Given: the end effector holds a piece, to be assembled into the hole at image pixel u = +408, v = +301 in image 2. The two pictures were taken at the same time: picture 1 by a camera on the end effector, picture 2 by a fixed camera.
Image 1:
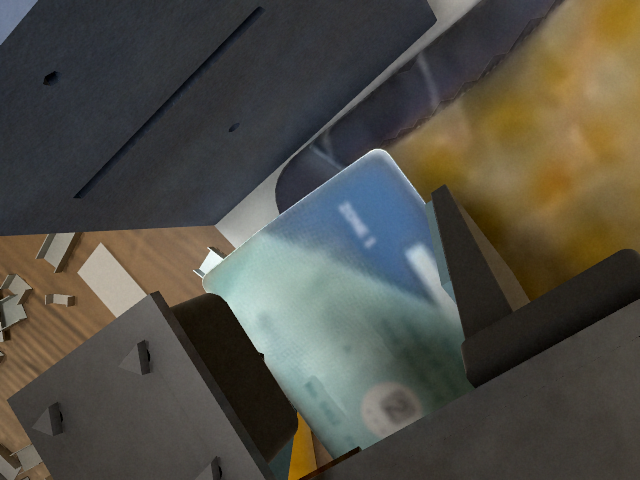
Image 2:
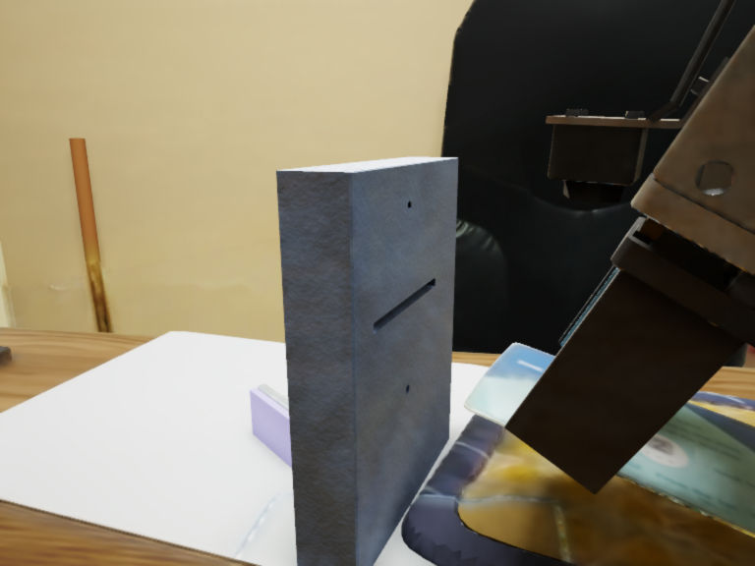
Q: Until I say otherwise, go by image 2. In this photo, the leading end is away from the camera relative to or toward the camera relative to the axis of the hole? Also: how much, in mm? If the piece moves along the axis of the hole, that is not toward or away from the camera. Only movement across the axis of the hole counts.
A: 8.3 mm away

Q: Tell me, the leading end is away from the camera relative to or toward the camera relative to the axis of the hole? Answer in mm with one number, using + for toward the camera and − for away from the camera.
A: -8.3

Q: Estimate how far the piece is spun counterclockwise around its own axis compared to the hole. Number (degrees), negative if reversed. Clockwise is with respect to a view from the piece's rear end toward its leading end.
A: +1

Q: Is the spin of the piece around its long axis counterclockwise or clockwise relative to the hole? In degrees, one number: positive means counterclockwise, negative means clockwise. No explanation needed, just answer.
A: +1

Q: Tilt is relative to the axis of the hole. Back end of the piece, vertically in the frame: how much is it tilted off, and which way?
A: 12°, down

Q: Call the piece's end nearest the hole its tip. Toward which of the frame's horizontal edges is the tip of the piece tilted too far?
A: Toward the top edge

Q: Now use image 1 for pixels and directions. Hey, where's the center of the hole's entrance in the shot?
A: [164, 108]

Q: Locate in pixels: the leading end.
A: [281, 212]

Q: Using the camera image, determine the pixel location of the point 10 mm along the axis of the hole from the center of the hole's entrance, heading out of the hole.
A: [188, 141]

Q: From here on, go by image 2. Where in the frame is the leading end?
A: [488, 368]

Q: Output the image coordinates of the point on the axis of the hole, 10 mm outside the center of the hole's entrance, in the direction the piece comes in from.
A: [433, 304]

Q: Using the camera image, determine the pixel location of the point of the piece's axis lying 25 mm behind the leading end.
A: [555, 395]

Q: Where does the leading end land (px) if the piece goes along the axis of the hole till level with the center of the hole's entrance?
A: [408, 355]

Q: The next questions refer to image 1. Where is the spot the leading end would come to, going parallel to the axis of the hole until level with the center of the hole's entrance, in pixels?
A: [210, 120]

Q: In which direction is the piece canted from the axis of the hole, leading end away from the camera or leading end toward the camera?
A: Toward

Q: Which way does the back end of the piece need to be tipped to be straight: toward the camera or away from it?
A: The back end needs to be tipped toward the camera.
